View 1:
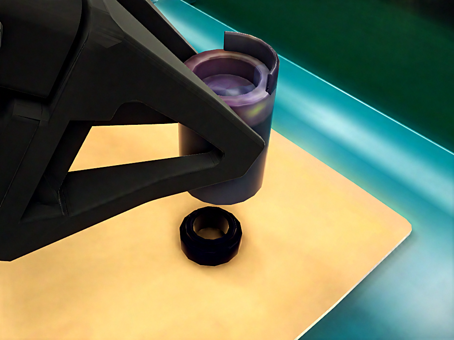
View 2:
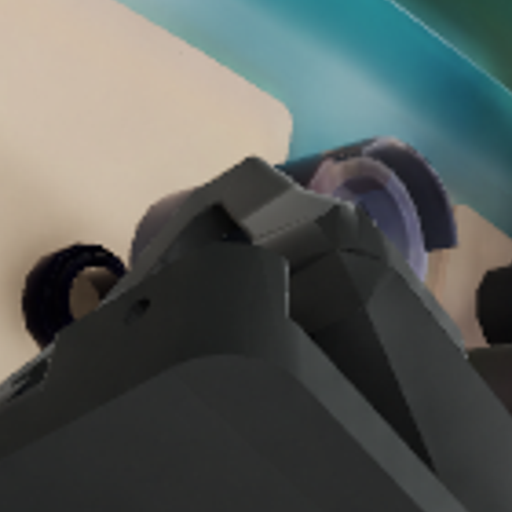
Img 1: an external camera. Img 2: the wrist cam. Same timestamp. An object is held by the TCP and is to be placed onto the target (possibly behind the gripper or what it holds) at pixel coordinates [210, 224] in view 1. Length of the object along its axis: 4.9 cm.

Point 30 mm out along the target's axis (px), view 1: (212, 170)
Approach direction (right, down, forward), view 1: [-0.04, 0.72, 0.70]
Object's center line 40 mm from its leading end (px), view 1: (226, 83)
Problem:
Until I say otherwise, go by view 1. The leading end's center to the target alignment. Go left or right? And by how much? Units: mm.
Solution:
Left, 3.5 mm
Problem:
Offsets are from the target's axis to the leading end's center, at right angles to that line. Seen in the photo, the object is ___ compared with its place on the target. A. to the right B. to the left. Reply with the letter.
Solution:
A
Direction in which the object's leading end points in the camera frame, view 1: [-0.04, 0.71, 0.71]
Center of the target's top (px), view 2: (100, 301)
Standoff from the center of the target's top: 26.7 mm
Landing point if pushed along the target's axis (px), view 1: (219, 222)
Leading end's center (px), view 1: (221, 174)
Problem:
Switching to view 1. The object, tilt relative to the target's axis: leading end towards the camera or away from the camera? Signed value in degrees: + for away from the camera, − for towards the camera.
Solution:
1
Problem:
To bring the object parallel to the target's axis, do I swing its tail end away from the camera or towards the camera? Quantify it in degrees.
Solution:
Away, 1°
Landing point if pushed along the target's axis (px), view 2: (110, 288)
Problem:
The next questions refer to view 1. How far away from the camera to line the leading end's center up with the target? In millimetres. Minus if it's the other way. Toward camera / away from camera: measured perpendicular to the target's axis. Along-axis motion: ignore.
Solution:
-1.2
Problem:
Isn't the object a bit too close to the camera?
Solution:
No
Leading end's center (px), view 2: (192, 272)
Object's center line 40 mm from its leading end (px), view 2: (356, 242)
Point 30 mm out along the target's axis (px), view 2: (194, 285)
